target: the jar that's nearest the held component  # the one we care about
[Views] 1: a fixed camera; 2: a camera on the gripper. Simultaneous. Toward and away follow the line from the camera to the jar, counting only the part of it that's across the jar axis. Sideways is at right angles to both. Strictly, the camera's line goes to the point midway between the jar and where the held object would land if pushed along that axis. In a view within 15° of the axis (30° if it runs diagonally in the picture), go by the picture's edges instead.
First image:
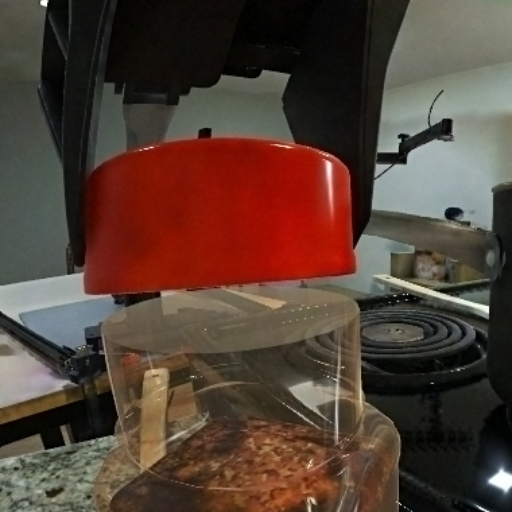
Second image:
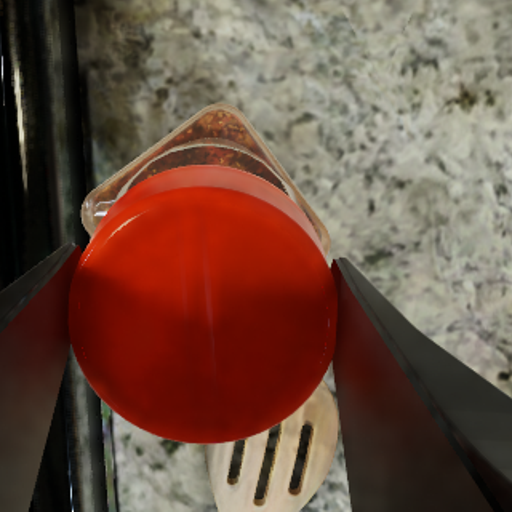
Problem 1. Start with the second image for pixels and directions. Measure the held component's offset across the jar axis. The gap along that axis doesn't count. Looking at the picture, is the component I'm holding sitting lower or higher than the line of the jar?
lower
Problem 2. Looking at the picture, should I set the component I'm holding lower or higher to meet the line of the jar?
higher
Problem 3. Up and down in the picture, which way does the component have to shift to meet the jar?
Up
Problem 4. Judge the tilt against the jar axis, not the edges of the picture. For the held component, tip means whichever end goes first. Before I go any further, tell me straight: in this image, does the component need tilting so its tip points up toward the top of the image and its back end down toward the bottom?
No
